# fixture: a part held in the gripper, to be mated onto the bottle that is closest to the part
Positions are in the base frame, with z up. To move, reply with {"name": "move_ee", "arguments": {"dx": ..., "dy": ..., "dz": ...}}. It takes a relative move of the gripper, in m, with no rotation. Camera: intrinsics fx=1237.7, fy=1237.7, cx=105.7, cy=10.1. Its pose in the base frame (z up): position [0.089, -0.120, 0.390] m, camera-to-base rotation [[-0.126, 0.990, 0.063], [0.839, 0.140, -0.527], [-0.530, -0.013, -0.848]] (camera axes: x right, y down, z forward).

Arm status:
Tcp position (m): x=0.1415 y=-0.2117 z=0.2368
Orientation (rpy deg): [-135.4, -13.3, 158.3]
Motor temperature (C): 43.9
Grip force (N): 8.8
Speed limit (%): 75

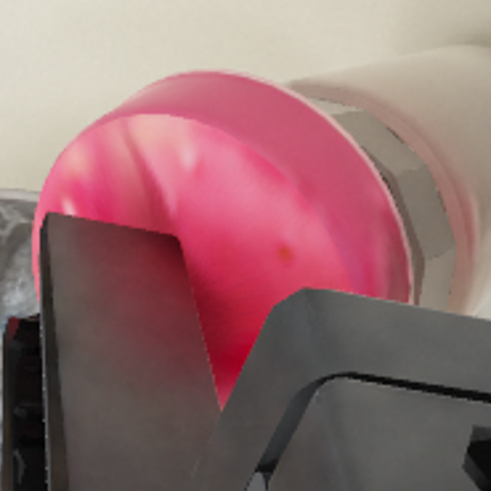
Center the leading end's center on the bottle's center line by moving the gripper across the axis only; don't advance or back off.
{"name": "move_ee", "arguments": {"dx": 0.0030, "dy": 0.0015, "dz": 0.0000}}
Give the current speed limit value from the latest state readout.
75%
